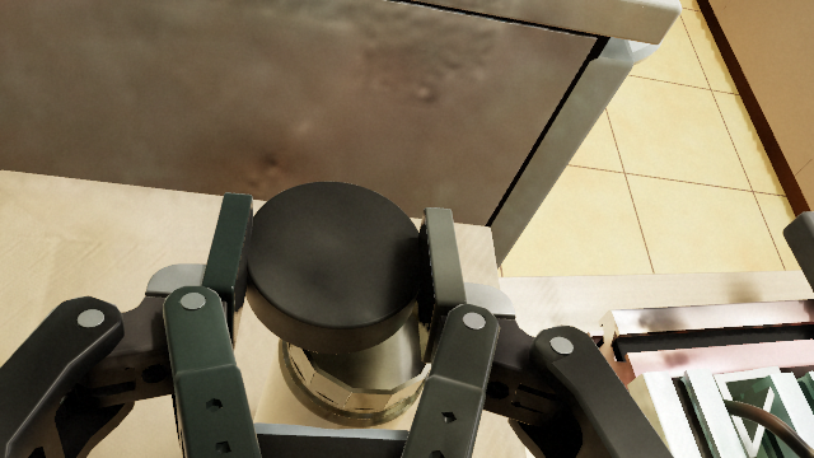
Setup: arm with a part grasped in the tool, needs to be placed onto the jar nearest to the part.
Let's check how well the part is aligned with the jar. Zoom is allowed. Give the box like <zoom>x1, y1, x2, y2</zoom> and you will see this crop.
<zoom>40, 28, 470, 458</zoom>
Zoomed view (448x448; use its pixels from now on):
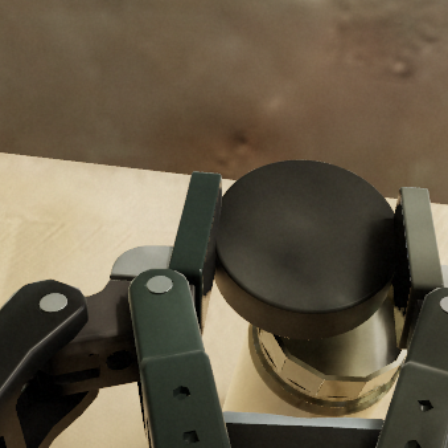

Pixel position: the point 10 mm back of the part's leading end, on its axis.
(307, 237)

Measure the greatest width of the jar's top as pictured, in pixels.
156

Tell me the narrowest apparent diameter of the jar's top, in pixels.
134

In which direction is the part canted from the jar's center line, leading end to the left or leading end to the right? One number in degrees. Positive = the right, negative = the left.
+5

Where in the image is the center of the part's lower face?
(303, 259)

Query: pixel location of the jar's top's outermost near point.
(316, 376)

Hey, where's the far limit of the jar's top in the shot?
(365, 249)

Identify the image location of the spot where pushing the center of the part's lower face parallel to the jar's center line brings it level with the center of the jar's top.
(300, 269)

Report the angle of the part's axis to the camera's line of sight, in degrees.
35

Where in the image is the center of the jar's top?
(342, 309)

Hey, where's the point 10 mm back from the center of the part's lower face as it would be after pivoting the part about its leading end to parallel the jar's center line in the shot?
(311, 239)

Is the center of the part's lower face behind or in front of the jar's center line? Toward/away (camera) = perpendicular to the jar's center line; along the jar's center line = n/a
behind

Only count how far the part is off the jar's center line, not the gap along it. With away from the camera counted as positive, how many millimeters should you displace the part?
-6 mm
